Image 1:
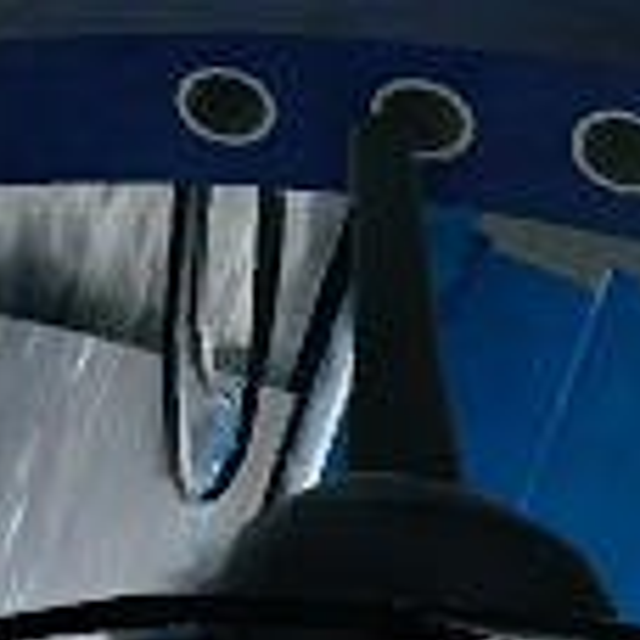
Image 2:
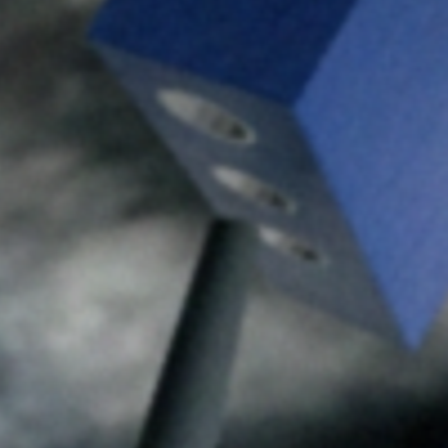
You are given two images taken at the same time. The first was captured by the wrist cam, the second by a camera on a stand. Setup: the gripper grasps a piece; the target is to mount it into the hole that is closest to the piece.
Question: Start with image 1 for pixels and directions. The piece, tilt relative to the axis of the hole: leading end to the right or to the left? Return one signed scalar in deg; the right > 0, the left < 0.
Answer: -18
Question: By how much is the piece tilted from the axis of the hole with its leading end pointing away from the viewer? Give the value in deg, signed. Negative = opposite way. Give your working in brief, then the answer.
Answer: Leading end at (380, 129)
50 mm back along its center line: (401, 424)
If it were straight, that would be at (293, 327)
The difference has a component of 71.4 px away from the viewer
At about 6.14 px/mm, that's 71.4 / 6.14 = 11.6 mm
Its back end leans asin(11.6 / 50) = 13° that way, so its leading end points toward the viewer
So: -13
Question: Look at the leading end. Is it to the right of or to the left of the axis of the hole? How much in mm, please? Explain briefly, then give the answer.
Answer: Leading end at (380, 129), hole at (421, 120)
Gap along the axis ≈ 5.6 mm
Pushed straight in, it lands at (388, 112)
Its miss has a component of 33.4 px to the left
Scale that way ≈ 7.9 px/mm
Offset = 33.4 / 7.9 = 4.2 mm
So: 4.2 mm left
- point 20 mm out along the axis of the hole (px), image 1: (394, 185)
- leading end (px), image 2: (235, 230)
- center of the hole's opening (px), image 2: (252, 189)
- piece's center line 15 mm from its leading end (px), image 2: (210, 319)
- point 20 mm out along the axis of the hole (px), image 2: (181, 308)
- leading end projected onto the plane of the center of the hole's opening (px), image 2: (254, 197)
